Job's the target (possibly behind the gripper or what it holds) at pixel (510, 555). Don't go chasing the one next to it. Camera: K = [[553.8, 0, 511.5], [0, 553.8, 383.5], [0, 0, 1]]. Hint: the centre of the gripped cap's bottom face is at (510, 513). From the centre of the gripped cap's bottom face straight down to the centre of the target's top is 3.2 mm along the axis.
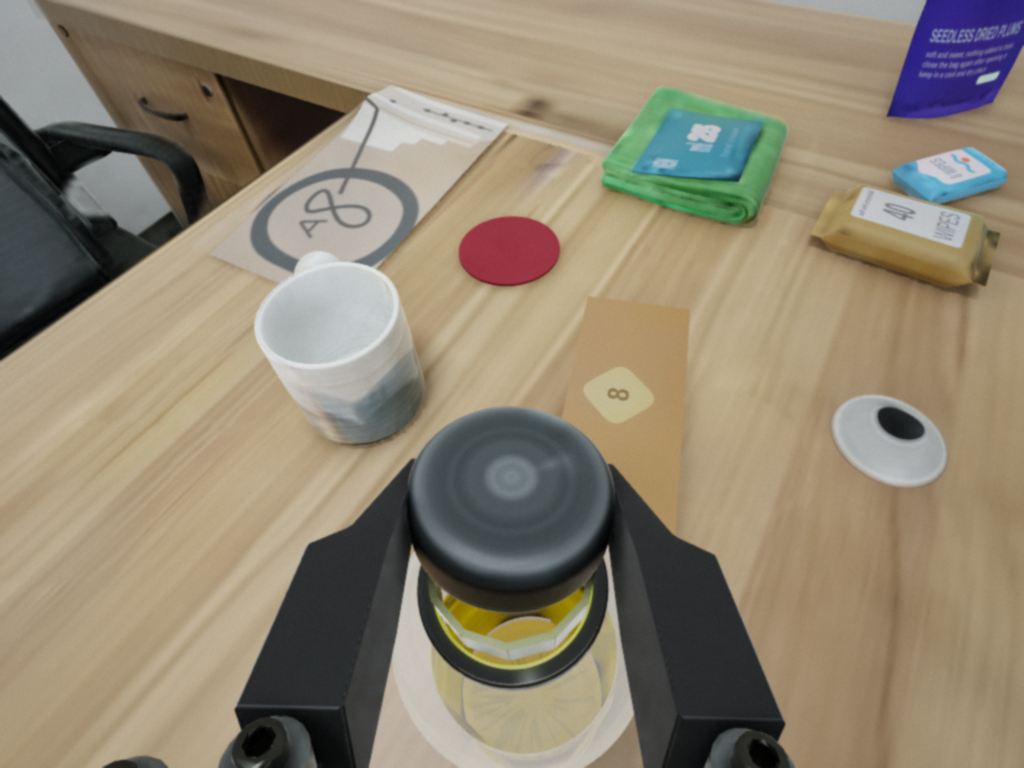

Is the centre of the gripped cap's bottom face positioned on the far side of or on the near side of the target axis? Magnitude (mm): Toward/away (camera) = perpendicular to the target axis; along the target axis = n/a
far side, 7.5 mm
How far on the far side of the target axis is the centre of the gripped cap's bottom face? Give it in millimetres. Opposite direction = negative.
7.5
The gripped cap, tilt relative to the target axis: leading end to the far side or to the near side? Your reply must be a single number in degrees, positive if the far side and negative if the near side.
-7.2
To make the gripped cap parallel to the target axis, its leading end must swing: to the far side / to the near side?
far side
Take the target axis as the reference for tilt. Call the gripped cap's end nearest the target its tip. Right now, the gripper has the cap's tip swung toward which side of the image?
Left
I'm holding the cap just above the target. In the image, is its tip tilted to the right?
No
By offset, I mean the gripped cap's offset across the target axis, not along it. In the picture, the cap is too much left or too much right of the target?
Too much right
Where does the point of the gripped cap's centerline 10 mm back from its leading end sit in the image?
(511, 487)
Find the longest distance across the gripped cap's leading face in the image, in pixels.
201 px
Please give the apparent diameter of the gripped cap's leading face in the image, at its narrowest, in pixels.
178 px
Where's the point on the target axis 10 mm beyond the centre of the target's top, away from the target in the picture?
(508, 538)
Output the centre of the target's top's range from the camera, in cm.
11.7 cm
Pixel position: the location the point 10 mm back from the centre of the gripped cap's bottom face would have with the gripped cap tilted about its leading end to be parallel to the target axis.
(507, 493)
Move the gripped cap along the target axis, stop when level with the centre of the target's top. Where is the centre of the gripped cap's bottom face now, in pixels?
(510, 520)
